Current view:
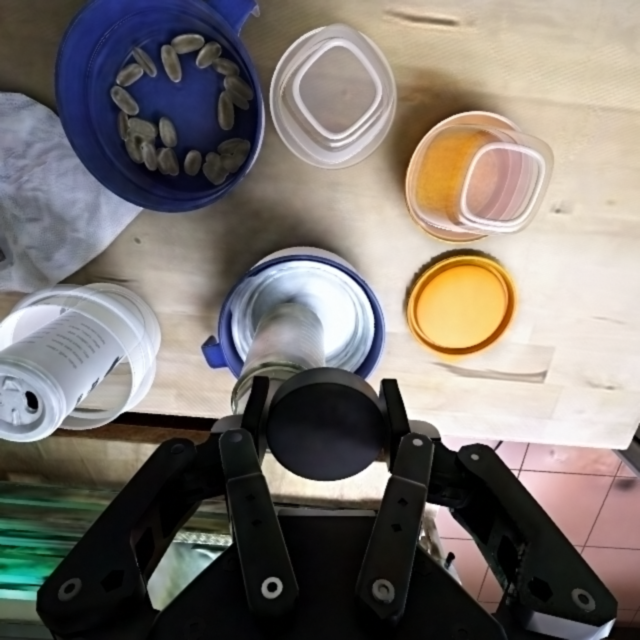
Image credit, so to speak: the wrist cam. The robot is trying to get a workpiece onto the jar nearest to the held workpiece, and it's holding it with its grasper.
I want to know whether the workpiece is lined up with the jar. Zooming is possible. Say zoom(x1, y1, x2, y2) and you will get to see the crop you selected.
zoom(150, 270, 470, 590)
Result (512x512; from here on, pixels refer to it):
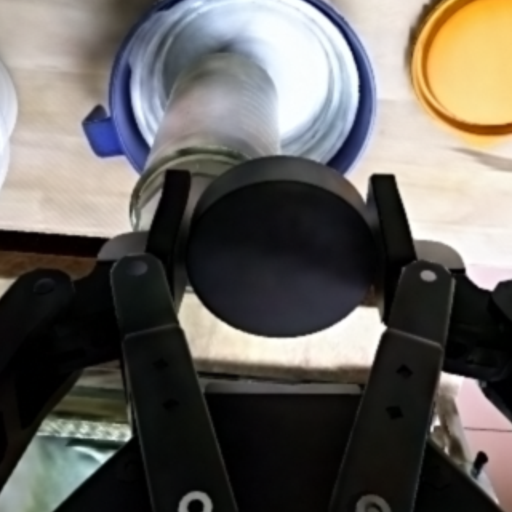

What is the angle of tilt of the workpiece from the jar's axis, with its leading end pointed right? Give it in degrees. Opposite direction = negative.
1

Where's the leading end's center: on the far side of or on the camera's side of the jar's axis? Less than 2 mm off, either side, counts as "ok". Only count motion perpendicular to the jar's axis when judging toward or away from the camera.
Camera's side

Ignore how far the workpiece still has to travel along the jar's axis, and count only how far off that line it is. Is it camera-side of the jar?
Yes.

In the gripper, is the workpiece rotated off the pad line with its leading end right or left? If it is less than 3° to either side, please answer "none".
none

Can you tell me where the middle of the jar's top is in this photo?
[204, 235]

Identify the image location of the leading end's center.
[280, 235]

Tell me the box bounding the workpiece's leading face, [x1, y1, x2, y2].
[190, 154, 372, 308]

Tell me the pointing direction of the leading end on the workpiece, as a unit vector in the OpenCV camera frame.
[0.01, -0.37, 0.93]

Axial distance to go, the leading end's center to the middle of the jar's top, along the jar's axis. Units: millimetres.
17 mm

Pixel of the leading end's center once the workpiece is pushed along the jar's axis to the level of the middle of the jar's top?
[279, 202]

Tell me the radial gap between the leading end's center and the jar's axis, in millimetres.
25 mm
